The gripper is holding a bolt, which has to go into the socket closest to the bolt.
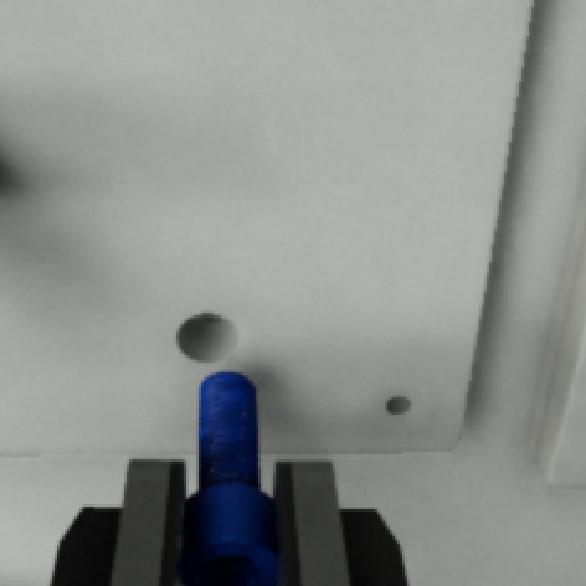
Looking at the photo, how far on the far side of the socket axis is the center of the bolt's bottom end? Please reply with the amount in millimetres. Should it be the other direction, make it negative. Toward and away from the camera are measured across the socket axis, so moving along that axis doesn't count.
4.5
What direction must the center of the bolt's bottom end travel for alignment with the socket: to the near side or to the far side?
Near side
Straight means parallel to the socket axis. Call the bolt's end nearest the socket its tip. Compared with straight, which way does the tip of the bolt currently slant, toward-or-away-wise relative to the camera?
Toward the camera
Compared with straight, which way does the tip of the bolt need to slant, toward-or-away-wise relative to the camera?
Away from the camera
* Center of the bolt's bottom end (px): [227, 389]
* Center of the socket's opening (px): [208, 339]
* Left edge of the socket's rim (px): [177, 339]
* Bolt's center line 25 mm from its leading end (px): [229, 548]
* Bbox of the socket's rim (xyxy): [177, 314, 238, 362]
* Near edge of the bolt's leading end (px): [228, 369]
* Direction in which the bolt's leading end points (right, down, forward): [-0.02, -0.57, 0.82]
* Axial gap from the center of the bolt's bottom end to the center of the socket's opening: 5.7 mm
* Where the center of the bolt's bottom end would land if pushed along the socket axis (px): [227, 363]
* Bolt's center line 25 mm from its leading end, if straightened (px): [229, 534]
